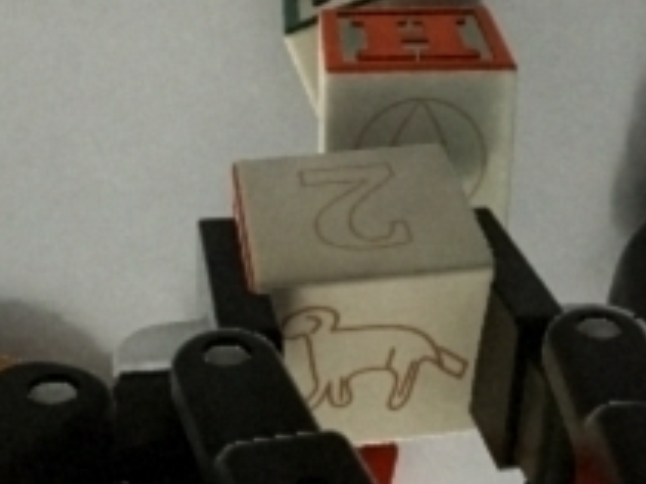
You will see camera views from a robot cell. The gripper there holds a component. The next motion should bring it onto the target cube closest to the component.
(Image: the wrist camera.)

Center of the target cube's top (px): (419, 162)
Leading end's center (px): (336, 234)
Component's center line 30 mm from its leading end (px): (373, 363)
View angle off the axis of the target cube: 26°
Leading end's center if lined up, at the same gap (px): (425, 188)
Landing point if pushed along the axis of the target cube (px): (334, 206)

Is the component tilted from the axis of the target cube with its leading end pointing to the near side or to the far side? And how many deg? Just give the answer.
Near side, 7°

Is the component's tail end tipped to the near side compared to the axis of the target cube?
No

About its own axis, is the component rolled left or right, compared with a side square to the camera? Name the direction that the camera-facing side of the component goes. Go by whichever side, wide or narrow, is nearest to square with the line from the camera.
Right

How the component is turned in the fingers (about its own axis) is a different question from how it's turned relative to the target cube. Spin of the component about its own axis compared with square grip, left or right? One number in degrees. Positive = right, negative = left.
-3

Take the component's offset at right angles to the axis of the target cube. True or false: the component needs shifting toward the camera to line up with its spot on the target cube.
True

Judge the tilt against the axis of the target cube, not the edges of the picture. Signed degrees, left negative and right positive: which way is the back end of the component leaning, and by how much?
+6°

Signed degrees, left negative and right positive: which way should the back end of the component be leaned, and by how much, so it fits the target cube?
-6°
